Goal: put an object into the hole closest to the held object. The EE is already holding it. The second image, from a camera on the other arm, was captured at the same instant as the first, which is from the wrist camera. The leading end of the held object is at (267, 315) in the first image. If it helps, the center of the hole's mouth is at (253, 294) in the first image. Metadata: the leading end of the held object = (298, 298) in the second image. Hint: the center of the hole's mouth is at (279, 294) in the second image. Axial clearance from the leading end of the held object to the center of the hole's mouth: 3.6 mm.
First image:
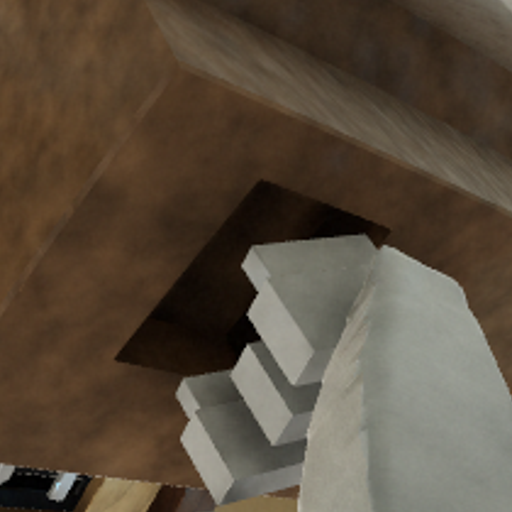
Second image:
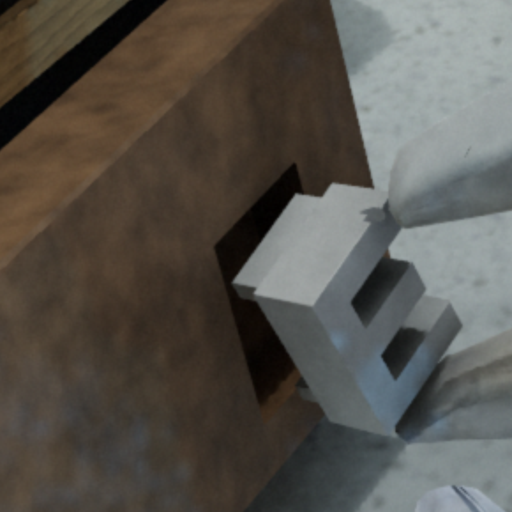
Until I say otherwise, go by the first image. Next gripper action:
Swing the object's back end 5 degrees left and 7 degrees towards the camera, pivoting on its leading end. Twist it 17 degrees clockwise, as seen from its back end. Then slide it straight in.

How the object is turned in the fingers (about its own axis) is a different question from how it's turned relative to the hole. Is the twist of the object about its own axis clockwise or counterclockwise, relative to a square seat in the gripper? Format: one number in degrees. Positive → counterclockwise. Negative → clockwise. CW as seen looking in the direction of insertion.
+9
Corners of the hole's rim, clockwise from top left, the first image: (260, 178), (393, 229), (248, 388), (112, 360)
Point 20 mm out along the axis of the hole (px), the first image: (313, 413)
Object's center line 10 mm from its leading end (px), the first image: (306, 374)
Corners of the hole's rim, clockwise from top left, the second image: (295, 161), (340, 337), (264, 425), (213, 246)
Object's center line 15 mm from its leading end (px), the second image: (379, 314)
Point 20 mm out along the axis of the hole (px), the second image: (398, 303)
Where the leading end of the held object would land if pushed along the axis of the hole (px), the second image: (277, 296)
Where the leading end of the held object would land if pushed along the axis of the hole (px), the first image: (257, 295)

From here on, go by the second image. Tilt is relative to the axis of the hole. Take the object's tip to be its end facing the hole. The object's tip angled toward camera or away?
away

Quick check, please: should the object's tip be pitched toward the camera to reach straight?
Yes
